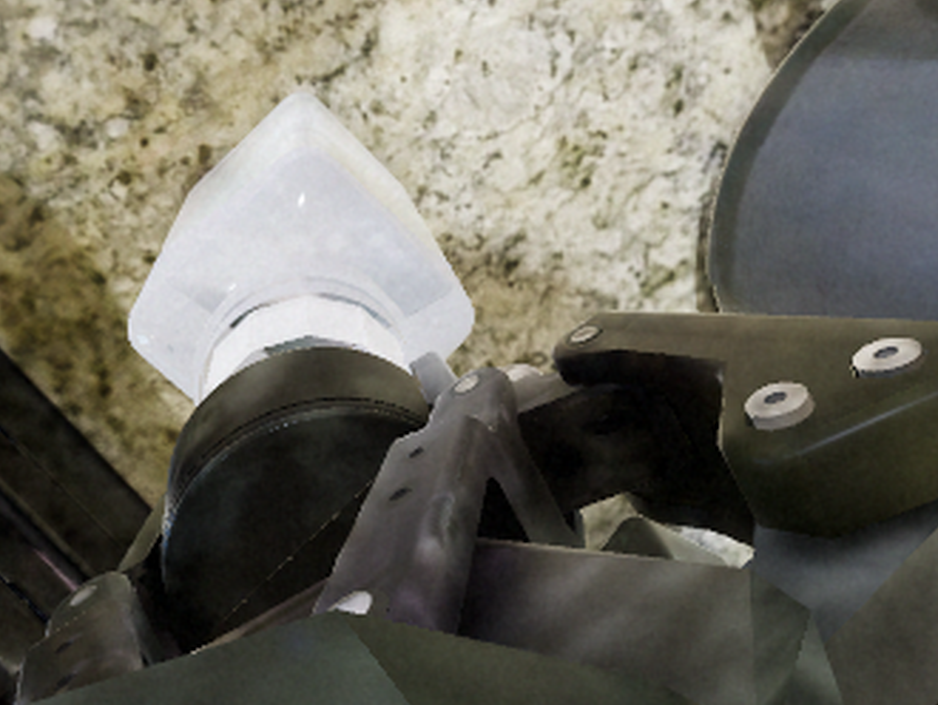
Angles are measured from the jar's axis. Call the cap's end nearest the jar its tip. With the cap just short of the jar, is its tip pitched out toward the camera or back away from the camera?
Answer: Out toward the camera
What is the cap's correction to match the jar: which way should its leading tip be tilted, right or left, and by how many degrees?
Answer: Right, 5.2 degrees
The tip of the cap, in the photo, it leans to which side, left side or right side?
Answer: left
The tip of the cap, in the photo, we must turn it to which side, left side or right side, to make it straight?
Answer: right
